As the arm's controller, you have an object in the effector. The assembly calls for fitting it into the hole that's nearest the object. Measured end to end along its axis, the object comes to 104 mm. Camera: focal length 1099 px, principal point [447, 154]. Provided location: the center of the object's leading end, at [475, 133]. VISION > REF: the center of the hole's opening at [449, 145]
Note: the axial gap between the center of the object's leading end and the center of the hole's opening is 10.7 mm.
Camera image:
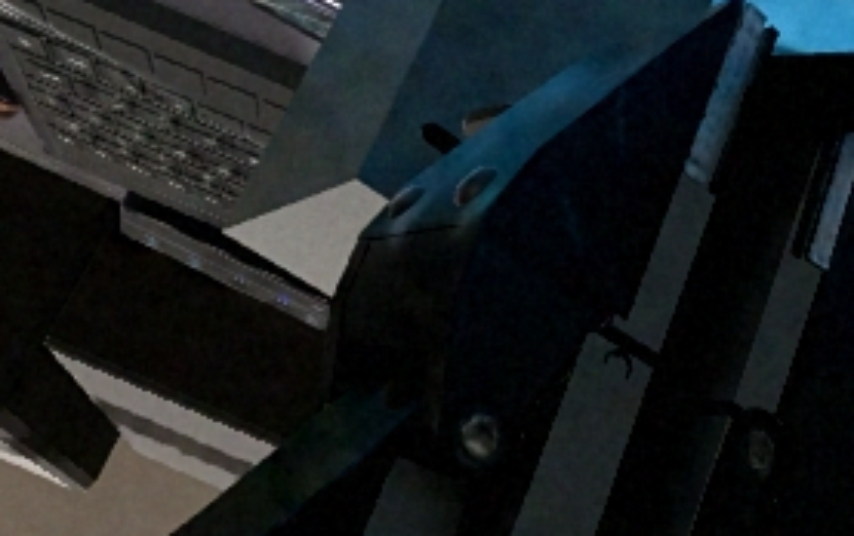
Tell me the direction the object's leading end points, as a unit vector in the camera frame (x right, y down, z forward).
[-0.44, 0.03, 0.90]
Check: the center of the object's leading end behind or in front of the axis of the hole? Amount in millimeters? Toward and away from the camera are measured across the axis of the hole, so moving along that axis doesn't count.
in front, 2 mm
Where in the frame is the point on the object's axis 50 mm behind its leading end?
[666, 112]
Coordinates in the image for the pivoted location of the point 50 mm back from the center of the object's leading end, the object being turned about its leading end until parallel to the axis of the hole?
[693, 50]
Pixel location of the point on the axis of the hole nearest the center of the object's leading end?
[483, 132]
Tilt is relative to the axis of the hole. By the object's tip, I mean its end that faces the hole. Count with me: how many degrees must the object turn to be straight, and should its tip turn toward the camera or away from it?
8 degrees, toward the camera.
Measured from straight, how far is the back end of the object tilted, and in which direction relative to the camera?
8°, toward the camera
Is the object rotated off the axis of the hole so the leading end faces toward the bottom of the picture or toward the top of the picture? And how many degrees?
up, 7°
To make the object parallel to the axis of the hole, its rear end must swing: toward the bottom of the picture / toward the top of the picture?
up
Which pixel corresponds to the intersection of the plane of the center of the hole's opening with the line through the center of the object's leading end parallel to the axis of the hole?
[441, 146]
